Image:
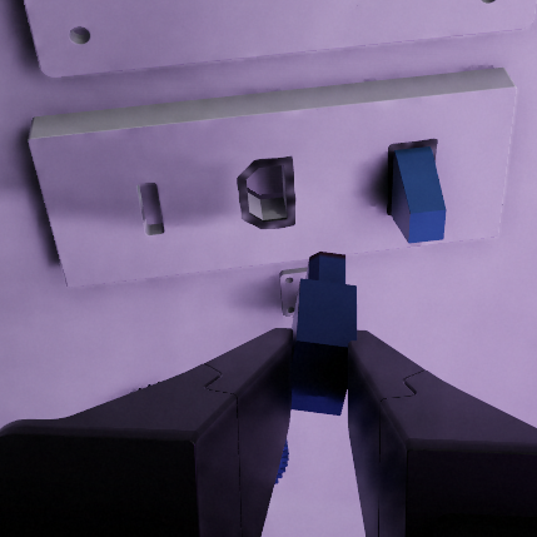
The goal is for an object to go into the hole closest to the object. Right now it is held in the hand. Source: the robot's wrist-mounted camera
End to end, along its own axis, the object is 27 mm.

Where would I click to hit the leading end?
[323, 279]

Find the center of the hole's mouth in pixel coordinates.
[266, 195]

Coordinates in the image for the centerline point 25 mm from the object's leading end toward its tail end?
[319, 372]

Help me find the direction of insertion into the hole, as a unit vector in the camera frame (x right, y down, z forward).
[-0.11, -0.55, 0.82]

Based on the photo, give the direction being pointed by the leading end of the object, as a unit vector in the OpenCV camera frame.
[0.07, -0.55, 0.83]

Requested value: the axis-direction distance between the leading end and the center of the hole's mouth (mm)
30.2 mm

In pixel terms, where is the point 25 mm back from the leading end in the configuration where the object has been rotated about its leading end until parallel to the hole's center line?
[342, 372]

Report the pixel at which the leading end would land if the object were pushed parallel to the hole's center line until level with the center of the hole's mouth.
[304, 189]

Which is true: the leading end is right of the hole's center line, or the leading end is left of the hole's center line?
Right

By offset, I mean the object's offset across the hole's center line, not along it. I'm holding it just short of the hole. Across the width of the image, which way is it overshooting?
To the right.

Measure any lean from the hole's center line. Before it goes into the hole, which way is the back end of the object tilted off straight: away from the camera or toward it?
The back end is tilted 2° toward the camera.

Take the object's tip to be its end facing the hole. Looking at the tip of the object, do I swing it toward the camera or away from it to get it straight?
Toward

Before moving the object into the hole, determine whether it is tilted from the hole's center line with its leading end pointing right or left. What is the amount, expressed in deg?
Right, 10°

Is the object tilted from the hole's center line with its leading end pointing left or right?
Right
